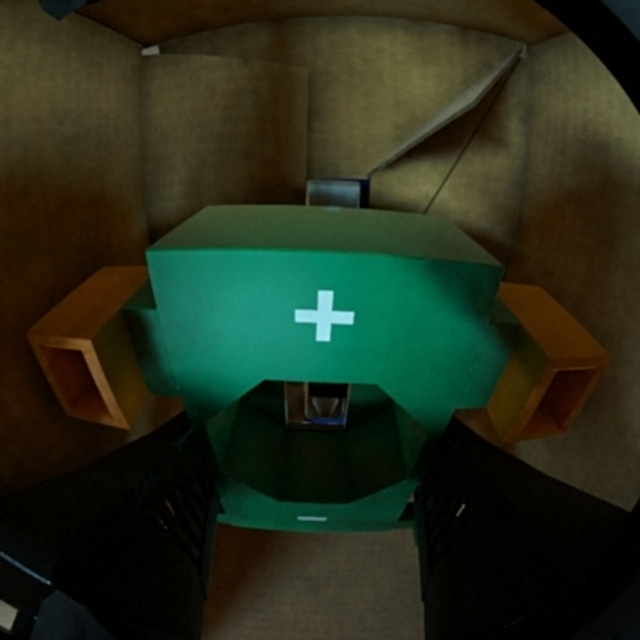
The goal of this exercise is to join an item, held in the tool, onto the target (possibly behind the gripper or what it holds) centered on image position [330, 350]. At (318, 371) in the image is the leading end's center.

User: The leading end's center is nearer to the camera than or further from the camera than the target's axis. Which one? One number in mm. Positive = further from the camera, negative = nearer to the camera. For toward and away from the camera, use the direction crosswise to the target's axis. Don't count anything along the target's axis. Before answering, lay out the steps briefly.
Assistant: Leading end at (318, 371), target at (330, 350)
Gap along the axis ≈ 7.4 mm
Pushed straight on, it lands at (318, 358)
Its miss has a component of 7.9 px further from the camera
Scale that way ≈ 2.57 px/mm
Offset = 7.9 / 2.57 = 3.1 mm
Answer: 3.1
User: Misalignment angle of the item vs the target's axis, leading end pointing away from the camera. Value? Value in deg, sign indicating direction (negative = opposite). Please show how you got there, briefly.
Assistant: Leading end at (318, 371)
30 mm back along its center line: (316, 451)
If it were straight, that would be at (317, 445)
The difference has a component of 6.2 px further from the camera
At about 2.64 px/mm, that's 6.2 / 2.64 = 2.3 mm
Its rear end leans asin(2.3 / 30) = 4° that way, so its leading end points nearer to the camera
Answer: -4
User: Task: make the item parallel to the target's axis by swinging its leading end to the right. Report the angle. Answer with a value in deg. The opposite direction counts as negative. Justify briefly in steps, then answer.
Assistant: Leading end at (318, 371)
30 mm back along its center line: (316, 451)
If it were straight, that would be at (317, 445)
The difference has a component of 1.4 px to the left
At about 4.2 px/mm, that's 1.4 / 4.2 = 0.3 mm
Its rear end leans asin(0.3 / 30) = 1° that way, so its leading end points to the right
Answer: -1
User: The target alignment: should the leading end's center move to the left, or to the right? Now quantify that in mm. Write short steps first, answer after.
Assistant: Leading end at (318, 371), target at (330, 350)
Gap along the axis ≈ 7.4 mm
Pushed straight on, it lands at (318, 358)
Its miss has a component of 11.9 px to the left
Scale that way ≈ 3.08 px/mm
Offset = 11.9 / 3.08 = 3.9 mm
Answer: 3.9 mm right
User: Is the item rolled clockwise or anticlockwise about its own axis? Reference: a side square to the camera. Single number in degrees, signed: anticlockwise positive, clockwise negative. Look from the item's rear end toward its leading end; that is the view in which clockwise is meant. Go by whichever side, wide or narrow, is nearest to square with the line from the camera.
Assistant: -1
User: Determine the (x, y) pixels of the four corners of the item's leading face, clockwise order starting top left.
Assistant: (207, 205), (444, 216), (382, 462), (244, 456)
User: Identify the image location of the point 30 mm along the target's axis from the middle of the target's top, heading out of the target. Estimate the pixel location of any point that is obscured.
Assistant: (332, 415)
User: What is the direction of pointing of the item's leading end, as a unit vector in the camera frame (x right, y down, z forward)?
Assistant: [0.01, -0.53, 0.85]
